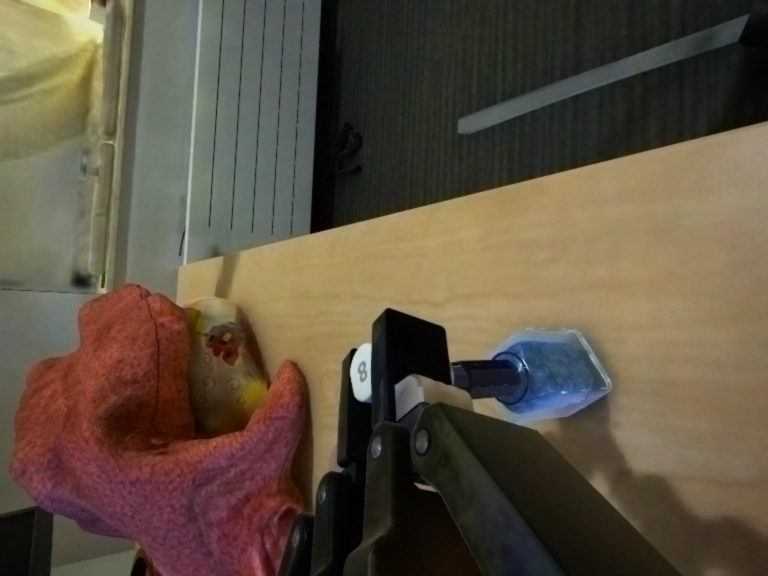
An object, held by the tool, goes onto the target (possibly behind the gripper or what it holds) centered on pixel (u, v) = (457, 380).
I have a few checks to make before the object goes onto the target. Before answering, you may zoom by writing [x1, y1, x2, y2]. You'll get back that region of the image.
[340, 300, 500, 460]
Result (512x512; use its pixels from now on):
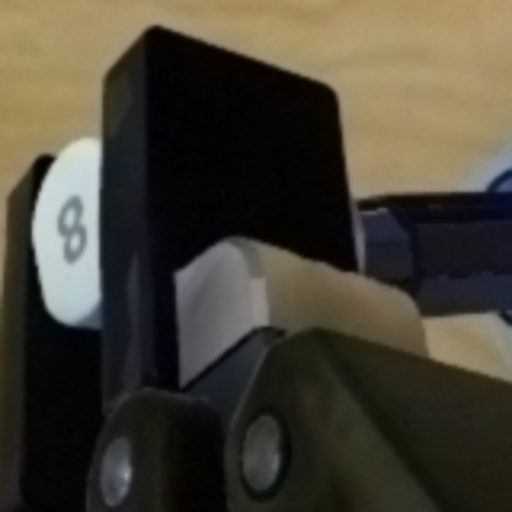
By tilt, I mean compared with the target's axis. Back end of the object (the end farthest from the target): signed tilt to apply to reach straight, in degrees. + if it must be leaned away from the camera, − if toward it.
-3°
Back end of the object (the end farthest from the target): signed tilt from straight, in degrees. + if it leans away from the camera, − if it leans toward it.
3°
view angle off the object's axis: 52 degrees
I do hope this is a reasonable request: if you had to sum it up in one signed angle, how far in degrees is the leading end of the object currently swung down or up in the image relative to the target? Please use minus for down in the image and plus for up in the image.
-7°
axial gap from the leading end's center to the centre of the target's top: 7.9 mm
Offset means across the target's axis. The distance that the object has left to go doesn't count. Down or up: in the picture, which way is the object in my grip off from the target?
up
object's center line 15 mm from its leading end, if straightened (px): [191, 261]
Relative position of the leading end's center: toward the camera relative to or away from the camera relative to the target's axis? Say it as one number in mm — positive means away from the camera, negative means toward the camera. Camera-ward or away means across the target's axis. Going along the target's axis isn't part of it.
1.5
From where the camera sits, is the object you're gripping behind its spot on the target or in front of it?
Behind
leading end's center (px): [308, 254]
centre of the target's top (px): [376, 258]
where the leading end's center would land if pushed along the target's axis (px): [365, 251]
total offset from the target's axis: 1.8 mm
